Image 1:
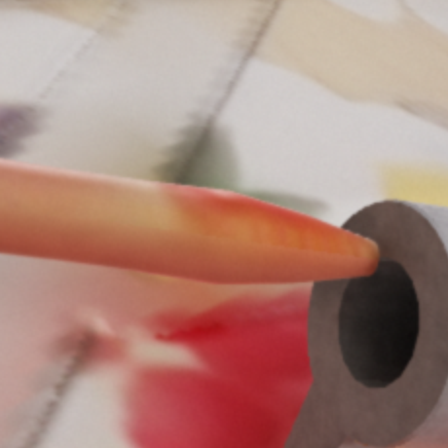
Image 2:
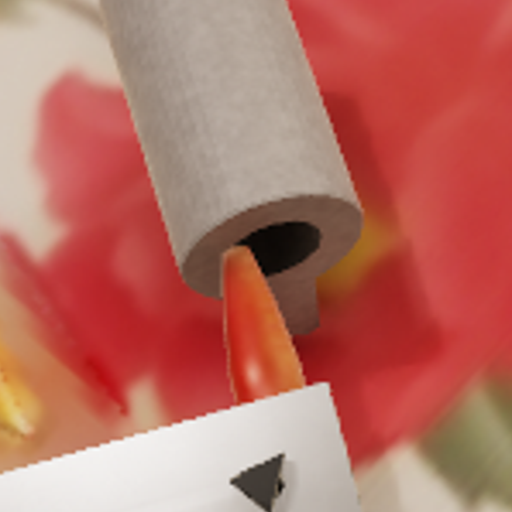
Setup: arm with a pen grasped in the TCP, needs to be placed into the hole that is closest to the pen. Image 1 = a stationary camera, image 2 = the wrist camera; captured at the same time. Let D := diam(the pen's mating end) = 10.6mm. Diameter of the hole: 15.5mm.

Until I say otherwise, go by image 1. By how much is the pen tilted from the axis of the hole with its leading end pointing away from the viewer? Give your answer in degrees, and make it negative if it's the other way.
-4

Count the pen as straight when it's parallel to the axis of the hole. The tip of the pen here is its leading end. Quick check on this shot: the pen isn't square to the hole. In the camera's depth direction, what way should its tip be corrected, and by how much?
Away from the camera, 4°

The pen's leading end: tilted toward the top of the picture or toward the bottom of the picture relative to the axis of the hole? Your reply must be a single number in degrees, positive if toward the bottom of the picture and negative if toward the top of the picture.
1

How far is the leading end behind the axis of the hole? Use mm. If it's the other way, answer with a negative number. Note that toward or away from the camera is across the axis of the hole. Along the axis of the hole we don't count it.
1.1
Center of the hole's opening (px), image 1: (377, 322)
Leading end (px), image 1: (369, 258)
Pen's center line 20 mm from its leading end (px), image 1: (221, 237)
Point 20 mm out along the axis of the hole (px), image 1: (234, 309)
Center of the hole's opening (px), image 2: (273, 250)
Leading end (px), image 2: (236, 253)
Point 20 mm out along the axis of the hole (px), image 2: (310, 363)
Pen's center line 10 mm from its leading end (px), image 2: (250, 312)
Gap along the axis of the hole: 1.3 mm
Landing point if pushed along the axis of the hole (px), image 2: (233, 246)
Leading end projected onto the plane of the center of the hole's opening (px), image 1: (377, 259)
